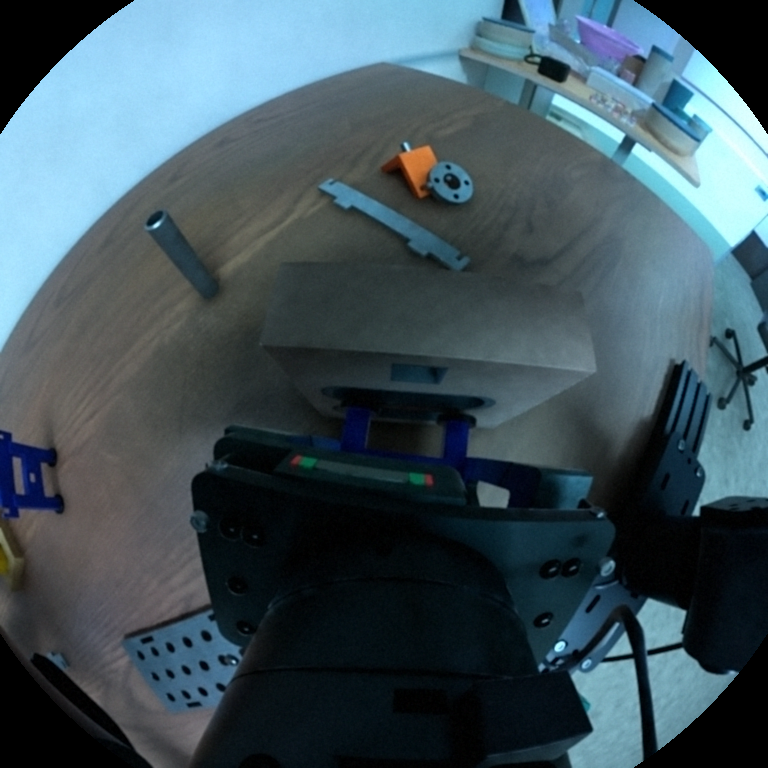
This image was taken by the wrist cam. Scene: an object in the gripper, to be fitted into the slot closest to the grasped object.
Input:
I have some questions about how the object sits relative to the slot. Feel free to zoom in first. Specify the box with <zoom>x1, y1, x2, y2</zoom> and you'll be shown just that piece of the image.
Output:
<zoom>250, 230, 560, 540</zoom>
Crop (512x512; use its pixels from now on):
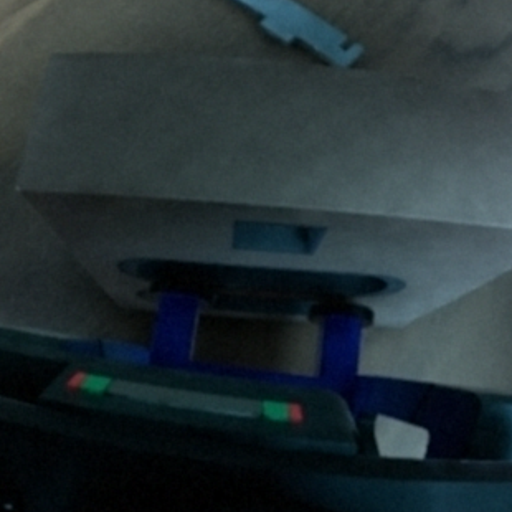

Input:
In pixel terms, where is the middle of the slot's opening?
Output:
(263, 279)

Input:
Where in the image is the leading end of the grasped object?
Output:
(262, 300)

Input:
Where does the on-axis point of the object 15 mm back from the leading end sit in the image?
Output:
(256, 346)

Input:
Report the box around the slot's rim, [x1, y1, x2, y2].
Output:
[136, 260, 387, 294]

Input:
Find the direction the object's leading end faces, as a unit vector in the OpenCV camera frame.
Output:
[0.14, -0.95, 0.29]

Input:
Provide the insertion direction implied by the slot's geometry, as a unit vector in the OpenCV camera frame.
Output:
[0.08, -0.95, 0.29]

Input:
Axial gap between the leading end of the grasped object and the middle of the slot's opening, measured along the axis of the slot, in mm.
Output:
4 mm

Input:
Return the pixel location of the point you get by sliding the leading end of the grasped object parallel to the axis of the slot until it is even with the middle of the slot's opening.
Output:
(263, 289)

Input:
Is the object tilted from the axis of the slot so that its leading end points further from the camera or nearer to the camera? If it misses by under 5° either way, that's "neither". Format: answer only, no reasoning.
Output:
neither

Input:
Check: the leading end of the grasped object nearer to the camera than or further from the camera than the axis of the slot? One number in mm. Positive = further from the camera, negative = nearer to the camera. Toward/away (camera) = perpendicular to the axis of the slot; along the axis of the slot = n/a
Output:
12

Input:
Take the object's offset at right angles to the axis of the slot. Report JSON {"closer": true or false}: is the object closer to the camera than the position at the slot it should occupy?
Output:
{"closer": false}

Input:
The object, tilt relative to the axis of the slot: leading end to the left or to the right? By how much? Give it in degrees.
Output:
4° right

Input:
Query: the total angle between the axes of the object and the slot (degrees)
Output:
4
